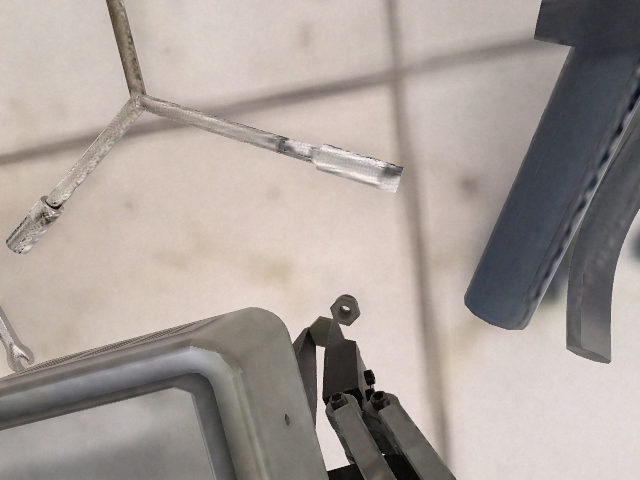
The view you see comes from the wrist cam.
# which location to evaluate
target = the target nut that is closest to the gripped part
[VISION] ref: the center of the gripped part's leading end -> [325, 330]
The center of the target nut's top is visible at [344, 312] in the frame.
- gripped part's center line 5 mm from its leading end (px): [324, 334]
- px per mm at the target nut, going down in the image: 1.8
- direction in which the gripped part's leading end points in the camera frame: [0.10, -0.18, 0.98]
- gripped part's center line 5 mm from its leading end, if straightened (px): [322, 333]
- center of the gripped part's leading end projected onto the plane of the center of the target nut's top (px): [337, 311]
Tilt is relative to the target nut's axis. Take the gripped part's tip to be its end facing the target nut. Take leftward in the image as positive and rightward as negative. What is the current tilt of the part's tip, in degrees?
8°
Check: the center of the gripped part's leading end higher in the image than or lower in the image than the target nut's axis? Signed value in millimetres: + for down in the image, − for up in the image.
0
